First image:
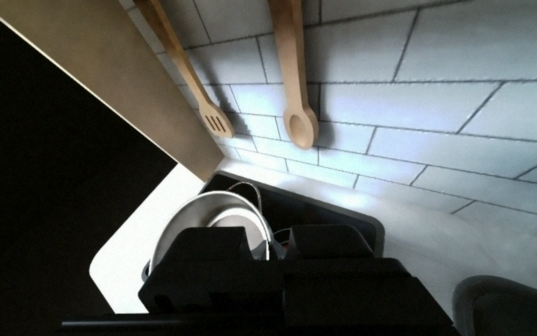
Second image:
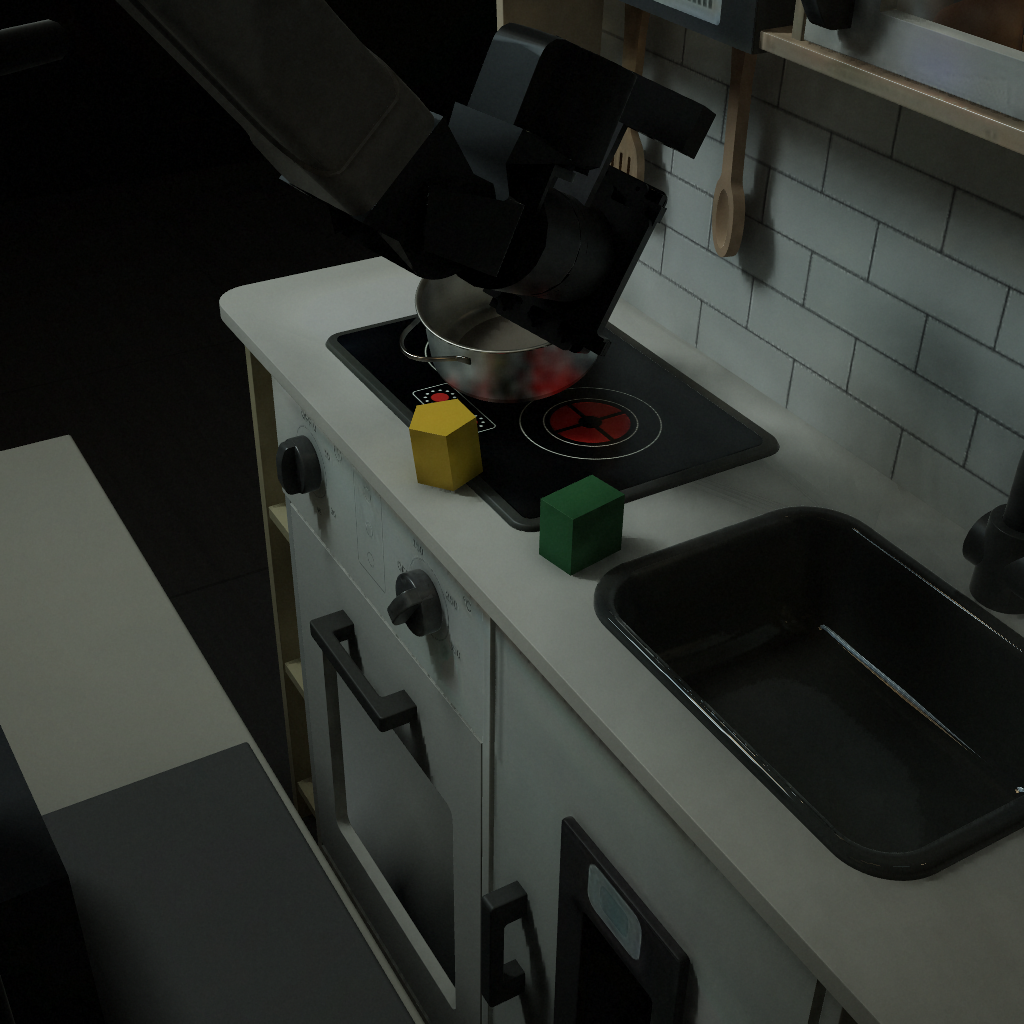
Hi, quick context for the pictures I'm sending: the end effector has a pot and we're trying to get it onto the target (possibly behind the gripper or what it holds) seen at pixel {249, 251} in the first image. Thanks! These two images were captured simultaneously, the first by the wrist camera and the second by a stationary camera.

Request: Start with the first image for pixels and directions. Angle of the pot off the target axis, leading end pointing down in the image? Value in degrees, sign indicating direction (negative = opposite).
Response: -12
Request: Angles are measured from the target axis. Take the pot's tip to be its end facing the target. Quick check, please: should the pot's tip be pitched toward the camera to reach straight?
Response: Yes
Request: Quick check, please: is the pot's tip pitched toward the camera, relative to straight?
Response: No
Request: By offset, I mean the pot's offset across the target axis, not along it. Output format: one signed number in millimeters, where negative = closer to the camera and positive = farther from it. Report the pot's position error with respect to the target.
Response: 13.5
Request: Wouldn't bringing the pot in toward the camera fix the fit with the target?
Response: Yes
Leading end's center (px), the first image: [231, 250]
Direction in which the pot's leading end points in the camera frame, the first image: [0.21, 0.39, 0.90]
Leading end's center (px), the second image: [516, 353]
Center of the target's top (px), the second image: [538, 386]
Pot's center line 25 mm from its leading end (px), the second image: [513, 323]
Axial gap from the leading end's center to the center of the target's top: 20.8 mm
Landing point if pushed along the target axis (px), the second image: [516, 381]
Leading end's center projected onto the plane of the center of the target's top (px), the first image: [238, 253]
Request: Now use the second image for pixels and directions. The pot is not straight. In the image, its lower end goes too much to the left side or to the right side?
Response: right
